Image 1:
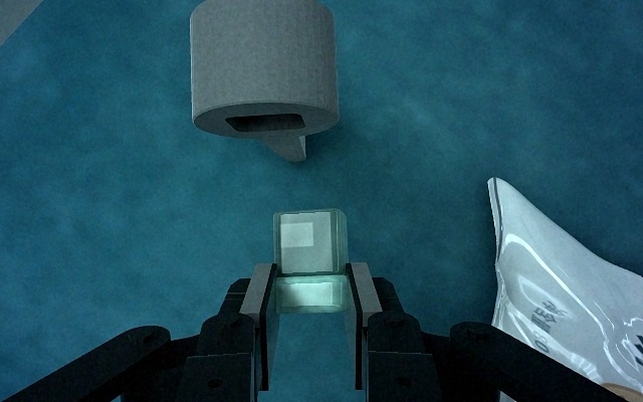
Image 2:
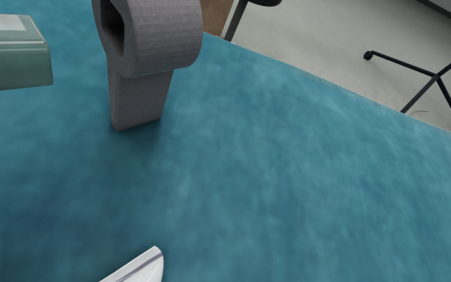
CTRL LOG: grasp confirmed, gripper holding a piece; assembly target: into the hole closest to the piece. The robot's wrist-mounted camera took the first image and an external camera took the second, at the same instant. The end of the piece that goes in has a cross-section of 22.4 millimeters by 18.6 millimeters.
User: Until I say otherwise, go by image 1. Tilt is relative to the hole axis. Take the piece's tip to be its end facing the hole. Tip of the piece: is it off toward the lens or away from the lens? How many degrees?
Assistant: Away from the lens, 5.6°
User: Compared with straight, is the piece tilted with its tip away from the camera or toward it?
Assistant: It's tilted with its tip away from the camera.
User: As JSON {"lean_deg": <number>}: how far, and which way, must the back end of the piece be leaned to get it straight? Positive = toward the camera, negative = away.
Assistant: {"lean_deg": -5.6}
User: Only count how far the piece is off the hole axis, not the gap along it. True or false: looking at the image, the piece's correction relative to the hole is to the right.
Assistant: False
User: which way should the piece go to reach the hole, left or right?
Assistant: left
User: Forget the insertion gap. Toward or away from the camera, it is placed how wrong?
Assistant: Too much toward the camera
